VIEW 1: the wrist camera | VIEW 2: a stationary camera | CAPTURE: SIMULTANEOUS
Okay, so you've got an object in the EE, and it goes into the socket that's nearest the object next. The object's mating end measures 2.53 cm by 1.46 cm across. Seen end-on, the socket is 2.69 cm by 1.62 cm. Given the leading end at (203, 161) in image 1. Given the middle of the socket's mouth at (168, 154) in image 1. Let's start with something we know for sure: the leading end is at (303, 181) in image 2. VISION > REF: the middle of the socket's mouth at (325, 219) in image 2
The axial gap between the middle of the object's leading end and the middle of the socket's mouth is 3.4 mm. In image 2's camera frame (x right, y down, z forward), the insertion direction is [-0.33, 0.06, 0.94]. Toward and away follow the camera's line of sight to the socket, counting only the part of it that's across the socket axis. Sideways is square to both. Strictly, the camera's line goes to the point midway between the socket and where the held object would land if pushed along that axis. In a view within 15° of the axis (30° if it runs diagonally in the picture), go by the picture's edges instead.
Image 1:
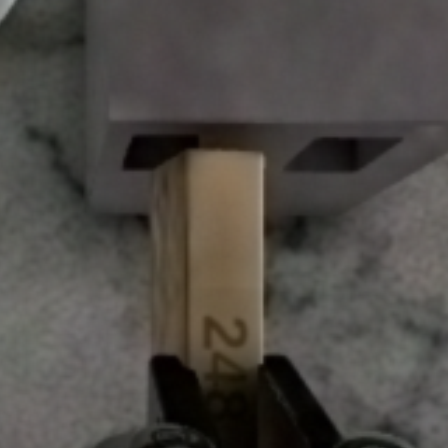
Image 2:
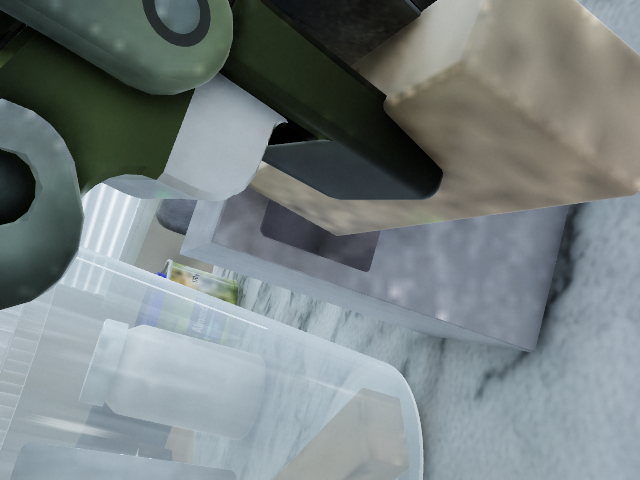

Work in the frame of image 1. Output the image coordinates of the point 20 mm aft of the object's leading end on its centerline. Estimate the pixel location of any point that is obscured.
(201, 270)

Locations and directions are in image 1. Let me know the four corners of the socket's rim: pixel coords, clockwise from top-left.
(132, 134), (223, 135), (198, 170), (120, 169)

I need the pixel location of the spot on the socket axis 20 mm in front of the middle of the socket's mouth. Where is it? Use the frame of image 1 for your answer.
(168, 258)

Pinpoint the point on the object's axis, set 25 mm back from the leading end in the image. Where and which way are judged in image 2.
(356, 163)

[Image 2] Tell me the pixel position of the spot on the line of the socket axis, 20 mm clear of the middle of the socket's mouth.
(361, 209)

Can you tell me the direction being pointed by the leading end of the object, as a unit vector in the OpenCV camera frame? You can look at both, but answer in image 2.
[-0.40, 0.04, 0.92]

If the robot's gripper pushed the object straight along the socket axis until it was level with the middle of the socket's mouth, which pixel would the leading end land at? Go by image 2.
(298, 183)

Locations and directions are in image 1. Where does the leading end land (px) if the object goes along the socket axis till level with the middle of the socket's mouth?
(203, 143)

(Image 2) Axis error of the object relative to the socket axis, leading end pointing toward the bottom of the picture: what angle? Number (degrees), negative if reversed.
-3

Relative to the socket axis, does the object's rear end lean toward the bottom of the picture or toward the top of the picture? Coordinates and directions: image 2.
down

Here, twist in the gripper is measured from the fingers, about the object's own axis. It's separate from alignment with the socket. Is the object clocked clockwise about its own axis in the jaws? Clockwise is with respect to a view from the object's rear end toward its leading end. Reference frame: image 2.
yes

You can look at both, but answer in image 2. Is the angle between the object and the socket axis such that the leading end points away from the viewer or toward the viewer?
toward

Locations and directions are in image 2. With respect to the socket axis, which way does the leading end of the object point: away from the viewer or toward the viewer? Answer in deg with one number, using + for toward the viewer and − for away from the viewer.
3

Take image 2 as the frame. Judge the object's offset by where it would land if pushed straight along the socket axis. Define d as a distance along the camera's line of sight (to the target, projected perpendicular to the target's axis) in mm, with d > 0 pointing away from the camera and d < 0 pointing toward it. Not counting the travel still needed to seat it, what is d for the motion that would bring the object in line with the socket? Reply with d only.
2.9

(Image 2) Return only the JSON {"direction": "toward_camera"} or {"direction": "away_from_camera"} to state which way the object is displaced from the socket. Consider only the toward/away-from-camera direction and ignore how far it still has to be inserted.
{"direction": "toward_camera"}

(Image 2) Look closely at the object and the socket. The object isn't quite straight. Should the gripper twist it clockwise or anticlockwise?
anticlockwise

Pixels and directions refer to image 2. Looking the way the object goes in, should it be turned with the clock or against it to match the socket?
Against it

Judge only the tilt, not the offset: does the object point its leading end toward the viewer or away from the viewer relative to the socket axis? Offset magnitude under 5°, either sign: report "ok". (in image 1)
ok

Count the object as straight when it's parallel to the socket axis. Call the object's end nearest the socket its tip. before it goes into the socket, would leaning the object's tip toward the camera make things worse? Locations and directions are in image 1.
yes
